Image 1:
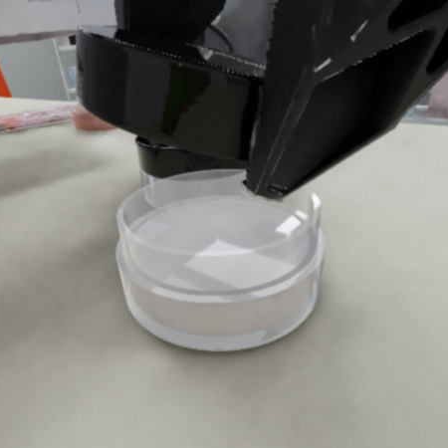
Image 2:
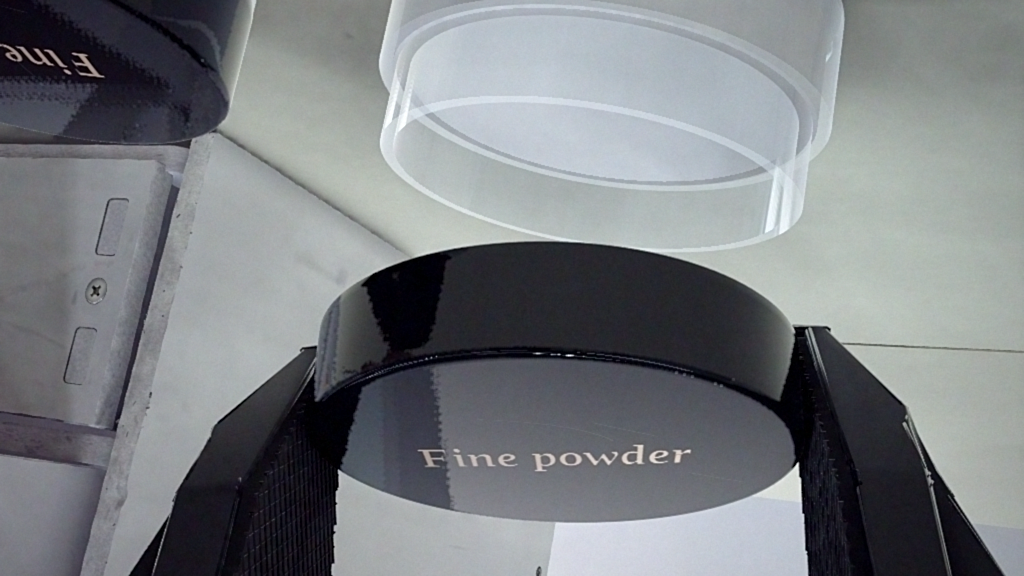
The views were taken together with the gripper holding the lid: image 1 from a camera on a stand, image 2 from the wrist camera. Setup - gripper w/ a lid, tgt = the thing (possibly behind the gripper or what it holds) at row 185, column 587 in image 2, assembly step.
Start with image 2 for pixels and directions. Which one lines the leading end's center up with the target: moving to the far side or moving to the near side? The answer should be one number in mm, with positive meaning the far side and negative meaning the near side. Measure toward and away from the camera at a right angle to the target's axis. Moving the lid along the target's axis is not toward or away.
-1.1
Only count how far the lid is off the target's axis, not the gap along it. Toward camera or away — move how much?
1.1 mm toward the camera.
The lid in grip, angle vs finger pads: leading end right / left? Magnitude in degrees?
1° right
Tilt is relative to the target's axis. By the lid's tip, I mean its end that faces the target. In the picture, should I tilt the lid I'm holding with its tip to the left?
No
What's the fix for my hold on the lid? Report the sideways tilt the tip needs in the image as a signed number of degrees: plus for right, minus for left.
7°
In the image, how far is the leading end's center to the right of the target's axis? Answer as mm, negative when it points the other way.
-0.2
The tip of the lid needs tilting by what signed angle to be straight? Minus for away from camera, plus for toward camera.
+14°
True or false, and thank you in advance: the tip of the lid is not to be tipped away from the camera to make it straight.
True
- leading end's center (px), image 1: [207, 116]
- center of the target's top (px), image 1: [216, 201]
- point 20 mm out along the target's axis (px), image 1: [212, 114]
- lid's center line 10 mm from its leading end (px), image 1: [218, 64]
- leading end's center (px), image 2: [556, 356]
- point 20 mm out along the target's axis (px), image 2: [558, 356]
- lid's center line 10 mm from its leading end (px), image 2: [553, 441]
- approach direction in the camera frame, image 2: [0.18, -0.96, 0.23]
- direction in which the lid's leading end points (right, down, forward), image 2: [0.05, -0.89, 0.46]
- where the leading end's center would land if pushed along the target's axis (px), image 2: [585, 188]
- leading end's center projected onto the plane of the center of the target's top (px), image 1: [212, 202]
